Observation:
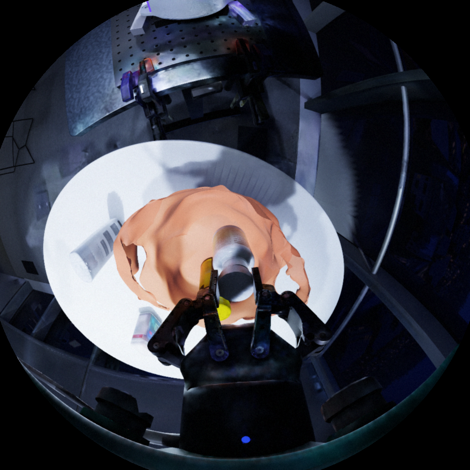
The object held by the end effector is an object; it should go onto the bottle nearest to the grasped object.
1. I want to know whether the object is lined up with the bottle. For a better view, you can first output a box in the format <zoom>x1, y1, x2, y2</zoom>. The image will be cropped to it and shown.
<zoom>170, 220, 270, 320</zoom>
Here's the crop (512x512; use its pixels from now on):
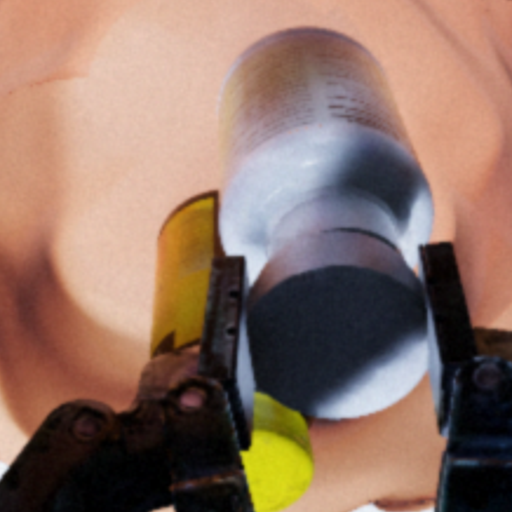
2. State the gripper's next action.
Tilt the object's back end 4° right and 8° to the far side, pivoting on its leading end. Shift the object 2 mm right and 6 mm to the far side. Then guide it straight on.
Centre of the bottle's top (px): [340, 282]
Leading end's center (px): [336, 303]
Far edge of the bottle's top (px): [349, 331]
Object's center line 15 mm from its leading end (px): [338, 343]
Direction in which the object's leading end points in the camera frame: [-0.03, -0.33, 0.95]
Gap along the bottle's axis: 14 mm
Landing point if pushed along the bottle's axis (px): [328, 264]
